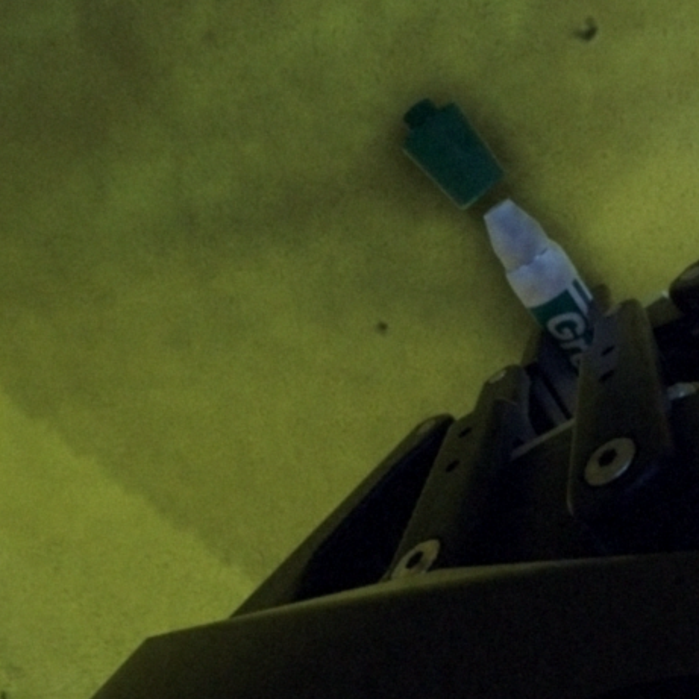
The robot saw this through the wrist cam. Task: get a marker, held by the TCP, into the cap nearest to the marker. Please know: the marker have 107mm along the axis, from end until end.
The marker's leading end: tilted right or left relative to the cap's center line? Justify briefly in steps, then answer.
Leading end at [495, 206]
30 mm back along its center line: [554, 293]
If it were straight, that would be at [564, 288]
The difference has a component of 11.2 px left
At about 3.51 px/mm, that's 11.2 / 3.51 = 3.2 mm
Its tail end leans asin(3.2 / 30) = 6° that way, so its leading end points right
Final answer: Right
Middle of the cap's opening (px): [485, 192]
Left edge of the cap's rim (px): [464, 209]
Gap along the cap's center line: 4.7 mm
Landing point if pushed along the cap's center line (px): [484, 193]
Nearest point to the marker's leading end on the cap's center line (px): [496, 205]
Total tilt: 7°
